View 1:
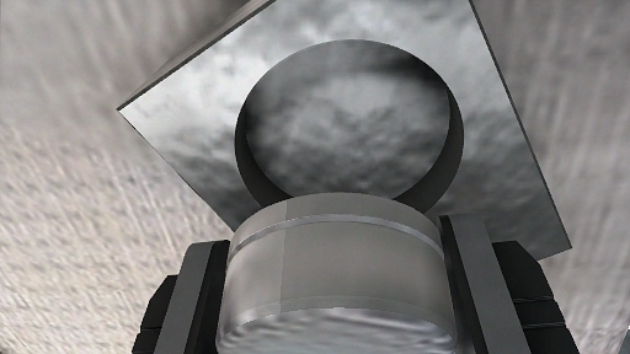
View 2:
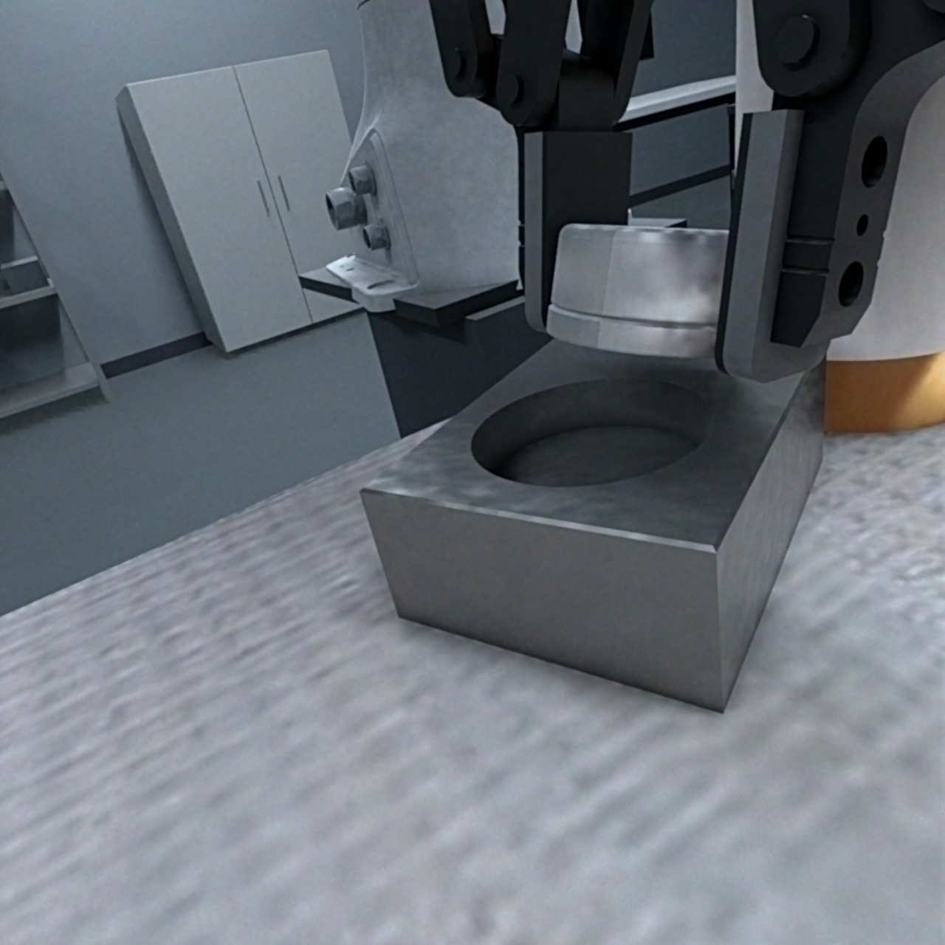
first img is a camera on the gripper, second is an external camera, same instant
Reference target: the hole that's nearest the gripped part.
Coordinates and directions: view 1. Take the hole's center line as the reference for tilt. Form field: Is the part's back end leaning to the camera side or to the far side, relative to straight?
The back end leans 16° to the far side.
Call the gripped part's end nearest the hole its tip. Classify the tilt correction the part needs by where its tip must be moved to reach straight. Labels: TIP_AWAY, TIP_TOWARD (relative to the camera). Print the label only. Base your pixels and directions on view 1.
TIP_AWAY
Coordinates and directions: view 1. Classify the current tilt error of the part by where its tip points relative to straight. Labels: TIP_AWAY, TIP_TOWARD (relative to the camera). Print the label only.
TIP_TOWARD
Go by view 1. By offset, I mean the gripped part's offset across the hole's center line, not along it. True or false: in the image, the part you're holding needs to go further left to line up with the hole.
False
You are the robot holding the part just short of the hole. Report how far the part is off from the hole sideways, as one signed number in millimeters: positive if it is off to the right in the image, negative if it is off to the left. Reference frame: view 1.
-3 mm
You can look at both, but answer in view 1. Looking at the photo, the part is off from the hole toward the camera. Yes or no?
No
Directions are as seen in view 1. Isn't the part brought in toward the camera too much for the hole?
No
